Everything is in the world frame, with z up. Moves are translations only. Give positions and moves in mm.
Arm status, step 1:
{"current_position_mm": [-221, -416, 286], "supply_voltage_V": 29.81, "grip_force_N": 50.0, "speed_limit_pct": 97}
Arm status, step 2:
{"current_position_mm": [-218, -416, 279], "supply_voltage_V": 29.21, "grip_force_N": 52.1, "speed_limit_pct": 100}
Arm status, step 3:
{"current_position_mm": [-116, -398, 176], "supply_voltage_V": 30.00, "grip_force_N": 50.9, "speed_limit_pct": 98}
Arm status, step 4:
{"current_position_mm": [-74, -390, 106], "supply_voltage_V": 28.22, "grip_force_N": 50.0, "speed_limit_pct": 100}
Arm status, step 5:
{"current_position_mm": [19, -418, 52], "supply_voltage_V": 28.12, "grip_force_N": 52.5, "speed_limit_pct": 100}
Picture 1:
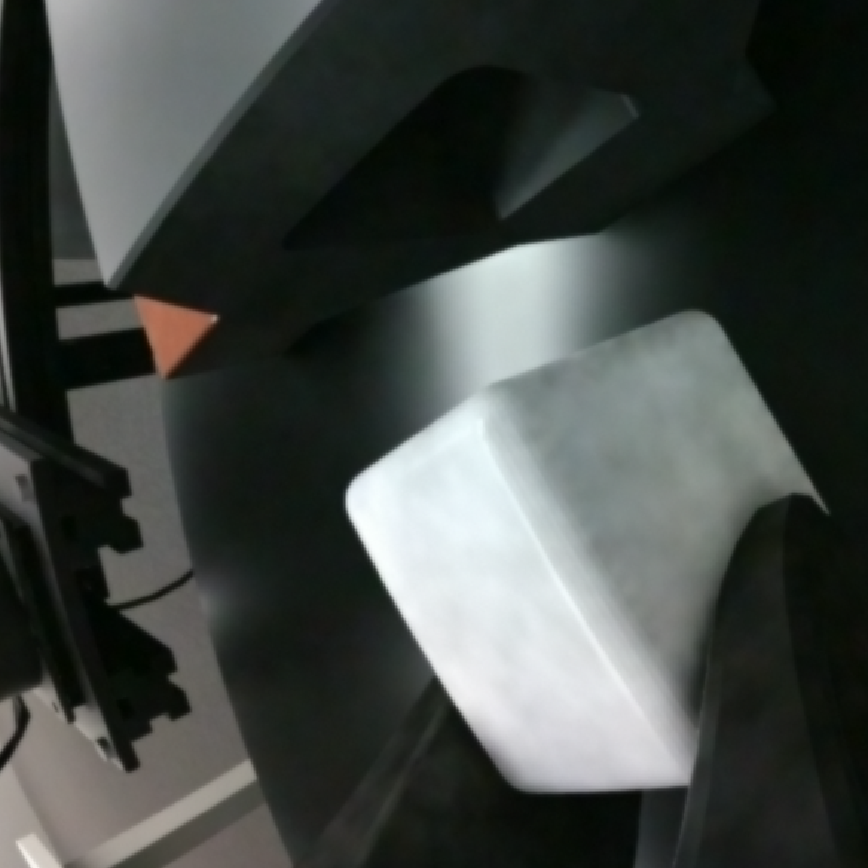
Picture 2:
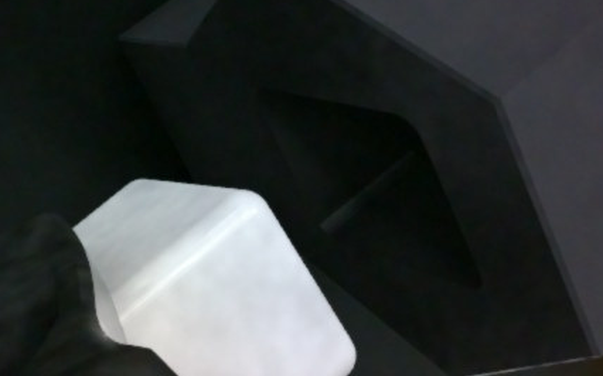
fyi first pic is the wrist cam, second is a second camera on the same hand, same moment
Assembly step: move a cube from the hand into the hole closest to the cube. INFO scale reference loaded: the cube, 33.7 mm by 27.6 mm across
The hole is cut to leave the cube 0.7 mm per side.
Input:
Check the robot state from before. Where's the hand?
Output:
[19, -418, 52]
